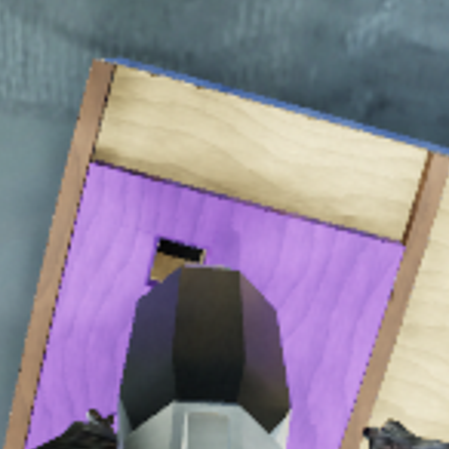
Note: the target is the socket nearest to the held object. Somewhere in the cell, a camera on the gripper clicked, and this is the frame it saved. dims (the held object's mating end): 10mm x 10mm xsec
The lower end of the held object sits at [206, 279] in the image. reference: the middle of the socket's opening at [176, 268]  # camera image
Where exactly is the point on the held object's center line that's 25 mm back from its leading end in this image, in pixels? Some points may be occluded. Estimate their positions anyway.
[205, 332]
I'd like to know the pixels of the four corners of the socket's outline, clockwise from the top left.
[157, 236], [208, 250], [195, 298], [145, 285]
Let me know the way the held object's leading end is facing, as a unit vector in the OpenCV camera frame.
[-0.05, -0.25, 0.97]
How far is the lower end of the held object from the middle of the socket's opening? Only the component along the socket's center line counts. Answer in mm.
Can't tell exactly from nearly end-on: probably 0 to 20 mm. A look from the side would help.
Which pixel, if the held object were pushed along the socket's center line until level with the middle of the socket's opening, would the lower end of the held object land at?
[207, 269]
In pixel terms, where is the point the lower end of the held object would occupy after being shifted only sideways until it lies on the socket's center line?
[174, 277]
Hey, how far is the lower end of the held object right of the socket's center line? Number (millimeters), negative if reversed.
6.9
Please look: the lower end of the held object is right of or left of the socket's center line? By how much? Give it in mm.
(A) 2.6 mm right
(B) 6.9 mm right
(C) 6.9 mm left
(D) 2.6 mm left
B
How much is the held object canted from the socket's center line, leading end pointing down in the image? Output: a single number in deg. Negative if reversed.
-8
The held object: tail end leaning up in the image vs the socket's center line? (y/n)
No
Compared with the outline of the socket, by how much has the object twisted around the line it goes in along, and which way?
Anticlockwise, 11°.
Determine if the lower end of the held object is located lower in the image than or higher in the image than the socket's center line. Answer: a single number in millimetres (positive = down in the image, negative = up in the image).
0.4
